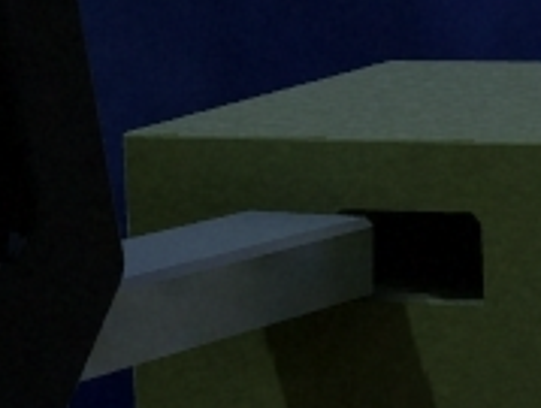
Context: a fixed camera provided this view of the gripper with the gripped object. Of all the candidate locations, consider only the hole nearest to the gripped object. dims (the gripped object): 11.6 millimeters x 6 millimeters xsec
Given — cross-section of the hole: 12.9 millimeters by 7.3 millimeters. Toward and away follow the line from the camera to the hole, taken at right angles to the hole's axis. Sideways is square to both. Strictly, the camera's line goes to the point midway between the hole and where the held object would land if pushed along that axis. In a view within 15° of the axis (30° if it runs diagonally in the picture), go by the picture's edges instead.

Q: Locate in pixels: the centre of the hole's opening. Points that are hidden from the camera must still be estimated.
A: (407, 256)

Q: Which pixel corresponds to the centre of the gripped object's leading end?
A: (306, 251)

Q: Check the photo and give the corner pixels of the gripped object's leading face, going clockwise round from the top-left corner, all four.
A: (241, 210), (373, 217), (373, 293), (241, 285)

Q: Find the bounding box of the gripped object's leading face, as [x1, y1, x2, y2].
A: [241, 210, 373, 293]

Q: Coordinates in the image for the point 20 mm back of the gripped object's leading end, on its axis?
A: (186, 283)

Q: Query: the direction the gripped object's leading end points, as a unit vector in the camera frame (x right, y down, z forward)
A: [0.38, -0.06, 0.92]

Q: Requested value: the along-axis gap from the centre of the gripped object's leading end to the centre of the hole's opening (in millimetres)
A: 1.0

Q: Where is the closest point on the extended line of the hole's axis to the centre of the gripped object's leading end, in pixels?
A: (402, 258)

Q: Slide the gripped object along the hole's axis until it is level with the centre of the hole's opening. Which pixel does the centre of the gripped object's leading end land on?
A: (312, 249)

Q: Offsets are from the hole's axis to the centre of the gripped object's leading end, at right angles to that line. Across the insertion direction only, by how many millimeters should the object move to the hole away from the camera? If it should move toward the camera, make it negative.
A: -7.6 mm

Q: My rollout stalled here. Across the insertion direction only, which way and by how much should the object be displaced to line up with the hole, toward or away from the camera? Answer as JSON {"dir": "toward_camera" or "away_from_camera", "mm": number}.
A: {"dir": "toward_camera", "mm": 7.6}

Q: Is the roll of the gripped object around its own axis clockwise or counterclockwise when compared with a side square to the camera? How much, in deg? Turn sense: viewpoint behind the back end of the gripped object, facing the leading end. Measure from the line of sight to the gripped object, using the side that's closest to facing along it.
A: 16 deg clockwise

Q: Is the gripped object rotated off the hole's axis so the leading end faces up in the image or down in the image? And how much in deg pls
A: 3 deg down

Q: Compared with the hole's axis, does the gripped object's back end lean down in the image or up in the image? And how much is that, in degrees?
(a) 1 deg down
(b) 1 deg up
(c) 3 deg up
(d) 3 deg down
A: c
